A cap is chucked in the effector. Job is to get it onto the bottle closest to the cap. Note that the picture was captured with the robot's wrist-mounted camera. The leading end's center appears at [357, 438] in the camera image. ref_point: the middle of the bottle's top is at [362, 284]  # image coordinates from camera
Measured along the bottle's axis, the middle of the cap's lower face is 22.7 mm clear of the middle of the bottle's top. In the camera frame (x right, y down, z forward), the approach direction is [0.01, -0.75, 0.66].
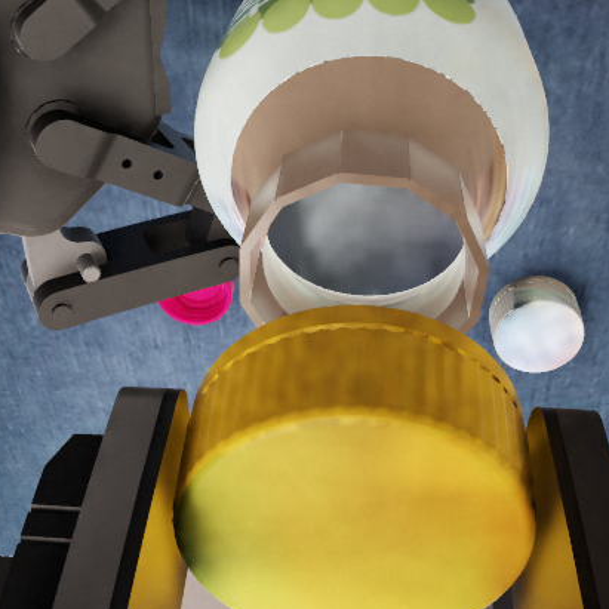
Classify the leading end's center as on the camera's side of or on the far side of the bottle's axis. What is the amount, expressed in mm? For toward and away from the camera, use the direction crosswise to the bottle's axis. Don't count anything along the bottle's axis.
Far side, 6.4 mm
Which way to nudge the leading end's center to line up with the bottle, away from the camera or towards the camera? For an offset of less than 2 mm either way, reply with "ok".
Towards
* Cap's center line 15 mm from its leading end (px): [354, 537]
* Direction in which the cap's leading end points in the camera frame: [0.01, -0.75, 0.66]
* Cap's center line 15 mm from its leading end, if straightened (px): [354, 537]
